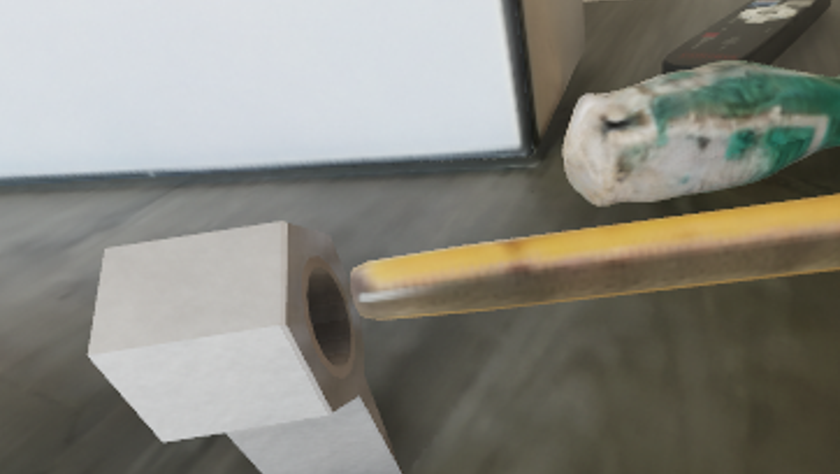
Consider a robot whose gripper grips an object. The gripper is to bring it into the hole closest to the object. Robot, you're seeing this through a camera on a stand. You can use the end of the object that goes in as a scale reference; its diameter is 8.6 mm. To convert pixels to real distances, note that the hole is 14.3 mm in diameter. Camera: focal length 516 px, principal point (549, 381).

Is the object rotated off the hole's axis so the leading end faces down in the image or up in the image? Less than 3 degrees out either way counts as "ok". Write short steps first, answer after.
Leading end at (359, 292)
50 mm back along its center line: (733, 245)
If it were straight, that would be at (735, 233)
The difference has a component of 11.6 px down in the image
At about 7.7 px/mm, that's 11.6 / 7.7 = 1.5 mm
Its rear end leans asin(1.5 / 50) = 2° that way, so its leading end points up in the image
So: ok

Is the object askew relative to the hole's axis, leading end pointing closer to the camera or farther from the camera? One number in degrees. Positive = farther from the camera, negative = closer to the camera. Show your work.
If it were straight, the object would be seen about 73° from end-on
It's seen about 74° from end-on
Its rear end leans 74 - 73 = 1° farther from the camera, so its leading end points closer to the camera
So: -1

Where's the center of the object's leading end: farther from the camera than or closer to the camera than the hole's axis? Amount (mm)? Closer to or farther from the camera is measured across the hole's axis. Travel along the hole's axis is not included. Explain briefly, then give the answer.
Leading end at (359, 292), hole at (331, 318)
Gap along the axis ≈ 6.5 mm
Pushed straight in, it lands at (309, 300)
Its miss has a component of 17.3 px closer to the camera
Scale that way ≈ 2.84 px/mm
Offset = 17.3 / 2.84 = 6.1 mm
So: Closer, 6.1 mm

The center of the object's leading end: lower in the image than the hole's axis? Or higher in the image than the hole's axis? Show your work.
Leading end at (359, 292), hole at (331, 318)
Gap along the axis ≈ 6.5 mm
Pushed straight in, it lands at (309, 300)
Its miss has a component of 20.6 px up in the image
Scale that way ≈ 7.53 px/mm
Offset = 20.6 / 7.53 = 2.7 mm
So: Higher

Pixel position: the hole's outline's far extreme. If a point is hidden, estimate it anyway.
(348, 314)

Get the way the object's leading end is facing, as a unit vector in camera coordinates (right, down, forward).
[-0.99, 0.13, -0.05]
